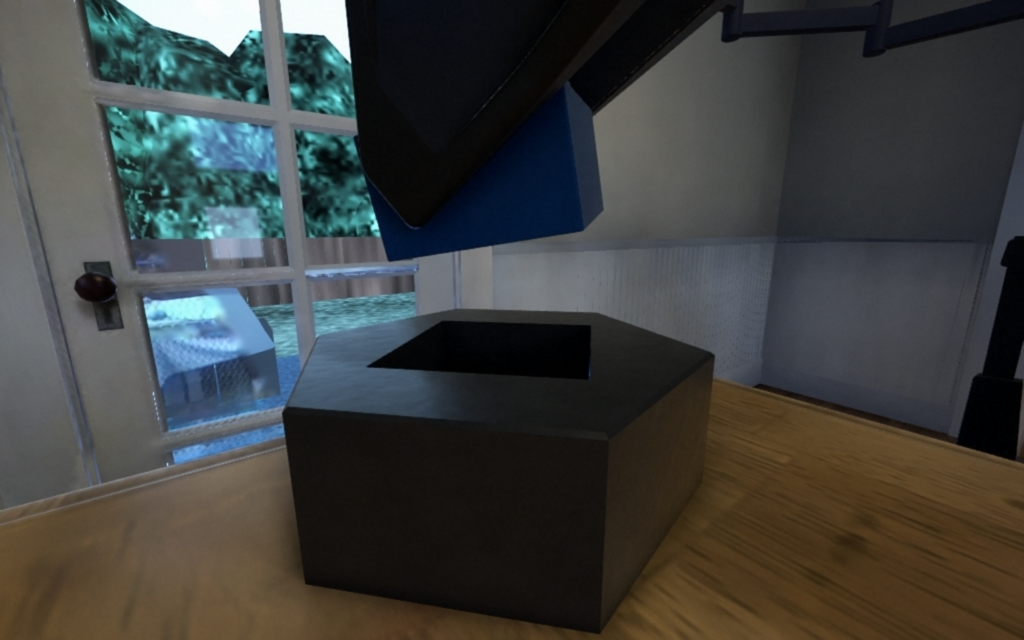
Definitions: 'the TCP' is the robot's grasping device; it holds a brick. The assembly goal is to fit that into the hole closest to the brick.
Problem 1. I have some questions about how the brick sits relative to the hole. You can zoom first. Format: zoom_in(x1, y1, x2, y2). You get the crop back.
zoom_in(190, 0, 750, 560)
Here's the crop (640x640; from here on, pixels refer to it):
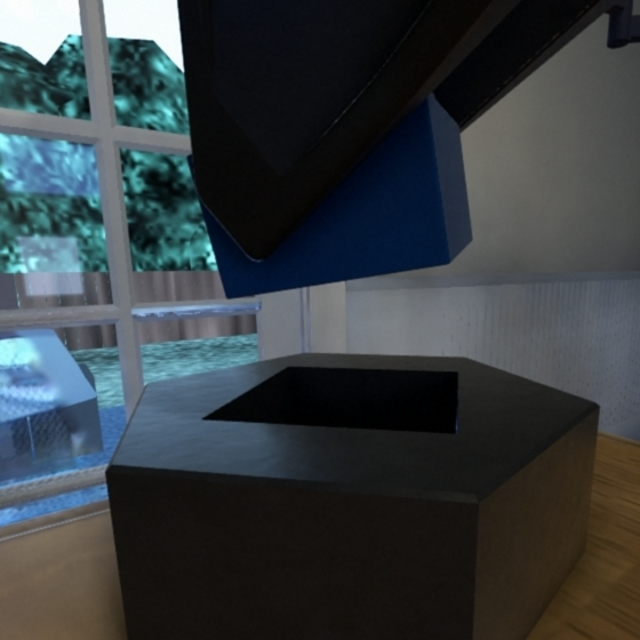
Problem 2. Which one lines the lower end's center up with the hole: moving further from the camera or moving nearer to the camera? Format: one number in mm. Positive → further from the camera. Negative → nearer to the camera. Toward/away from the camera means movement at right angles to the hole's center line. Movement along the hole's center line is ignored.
0.9
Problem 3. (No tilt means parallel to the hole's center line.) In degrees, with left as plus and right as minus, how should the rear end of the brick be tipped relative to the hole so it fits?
-10°
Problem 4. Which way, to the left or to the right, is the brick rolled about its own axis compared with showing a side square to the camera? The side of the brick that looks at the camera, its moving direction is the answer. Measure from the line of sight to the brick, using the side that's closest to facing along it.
left
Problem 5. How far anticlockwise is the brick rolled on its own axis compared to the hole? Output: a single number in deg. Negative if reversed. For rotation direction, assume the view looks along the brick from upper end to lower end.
-7
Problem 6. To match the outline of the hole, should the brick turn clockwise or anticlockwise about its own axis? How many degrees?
7° anticlockwise
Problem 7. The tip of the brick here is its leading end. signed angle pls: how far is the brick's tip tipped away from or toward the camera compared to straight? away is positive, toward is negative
+5°
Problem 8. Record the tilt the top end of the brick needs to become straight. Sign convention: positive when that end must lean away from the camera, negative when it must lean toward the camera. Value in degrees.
5°
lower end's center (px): (364, 266)
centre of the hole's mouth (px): (351, 391)
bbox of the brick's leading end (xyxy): [225, 240, 473, 300]
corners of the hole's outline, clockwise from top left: (200, 419), (289, 365), (458, 371), (458, 434)
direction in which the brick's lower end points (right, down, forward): [0.19, 0.94, 0.29]
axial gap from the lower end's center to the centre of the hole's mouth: 21.2 mm
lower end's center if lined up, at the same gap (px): (350, 266)
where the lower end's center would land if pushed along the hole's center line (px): (365, 392)
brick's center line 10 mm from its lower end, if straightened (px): (363, 201)
